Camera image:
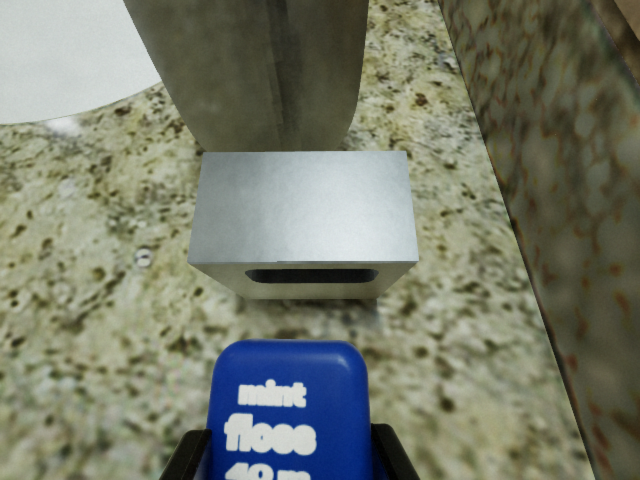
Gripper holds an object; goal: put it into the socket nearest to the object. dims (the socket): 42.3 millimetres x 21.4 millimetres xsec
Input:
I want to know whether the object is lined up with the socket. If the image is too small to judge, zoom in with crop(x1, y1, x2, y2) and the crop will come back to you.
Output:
crop(40, 130, 390, 480)
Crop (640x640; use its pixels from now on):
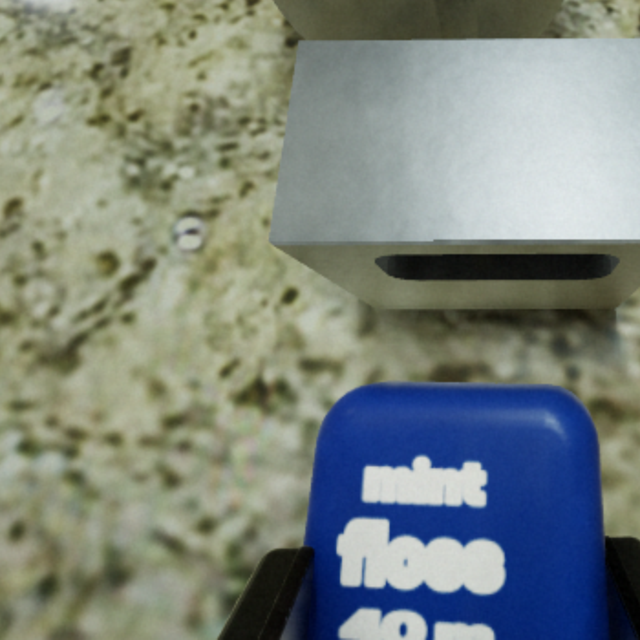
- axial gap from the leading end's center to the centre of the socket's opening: 20 mm
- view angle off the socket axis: 77°

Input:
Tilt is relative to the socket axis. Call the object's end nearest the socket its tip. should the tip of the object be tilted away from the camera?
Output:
yes

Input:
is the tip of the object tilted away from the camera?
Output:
no

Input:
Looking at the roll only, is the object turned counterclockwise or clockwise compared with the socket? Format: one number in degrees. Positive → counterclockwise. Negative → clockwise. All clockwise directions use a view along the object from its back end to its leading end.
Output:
5
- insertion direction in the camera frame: [0.00, -0.94, 0.34]
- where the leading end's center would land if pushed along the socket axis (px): (467, 242)
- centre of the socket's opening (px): (497, 268)
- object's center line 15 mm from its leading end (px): (459, 505)
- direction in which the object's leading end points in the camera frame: [0.01, -0.97, 0.26]
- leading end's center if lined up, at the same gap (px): (497, 386)

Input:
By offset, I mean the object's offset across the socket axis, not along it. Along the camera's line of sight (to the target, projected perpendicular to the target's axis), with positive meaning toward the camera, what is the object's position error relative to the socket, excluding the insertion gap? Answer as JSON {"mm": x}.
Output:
{"mm": 18}

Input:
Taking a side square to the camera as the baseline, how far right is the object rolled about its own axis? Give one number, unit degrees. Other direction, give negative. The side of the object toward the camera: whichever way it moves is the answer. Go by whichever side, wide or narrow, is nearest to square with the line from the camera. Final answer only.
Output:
-10
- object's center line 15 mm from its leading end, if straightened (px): (460, 507)
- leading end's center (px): (463, 384)
